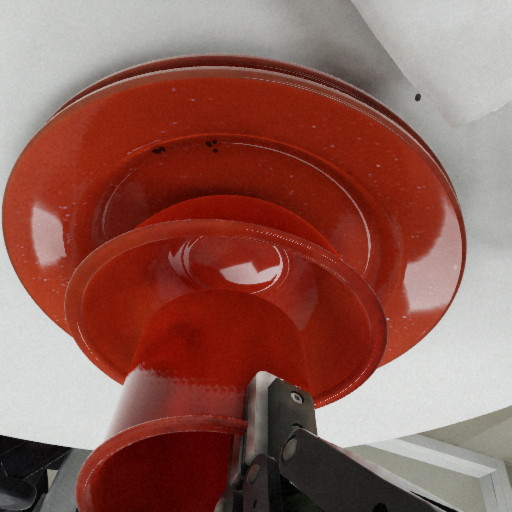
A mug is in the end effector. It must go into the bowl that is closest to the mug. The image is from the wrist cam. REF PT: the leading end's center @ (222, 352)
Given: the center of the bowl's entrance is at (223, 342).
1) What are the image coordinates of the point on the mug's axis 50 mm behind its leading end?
(214, 437)
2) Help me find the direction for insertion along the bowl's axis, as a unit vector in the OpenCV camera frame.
[0.07, -0.71, 0.70]
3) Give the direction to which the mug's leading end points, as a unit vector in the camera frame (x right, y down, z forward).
[0.01, -0.53, 0.85]
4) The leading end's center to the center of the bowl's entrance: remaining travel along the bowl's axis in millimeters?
14 mm
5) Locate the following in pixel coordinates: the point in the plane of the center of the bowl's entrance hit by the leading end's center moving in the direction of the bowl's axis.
(226, 329)
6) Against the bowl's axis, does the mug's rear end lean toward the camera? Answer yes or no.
Yes
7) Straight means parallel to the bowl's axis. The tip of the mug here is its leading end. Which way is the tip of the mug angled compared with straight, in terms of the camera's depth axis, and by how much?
Away from the camera, 14.2°
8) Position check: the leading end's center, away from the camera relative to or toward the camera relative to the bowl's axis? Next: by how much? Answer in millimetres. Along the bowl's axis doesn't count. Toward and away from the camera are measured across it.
Toward, 12 mm
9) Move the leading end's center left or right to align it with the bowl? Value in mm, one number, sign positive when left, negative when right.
1
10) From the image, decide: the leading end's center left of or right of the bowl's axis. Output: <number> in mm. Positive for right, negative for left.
1
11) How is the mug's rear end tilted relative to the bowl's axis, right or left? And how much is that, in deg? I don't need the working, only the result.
Right, 1.6°
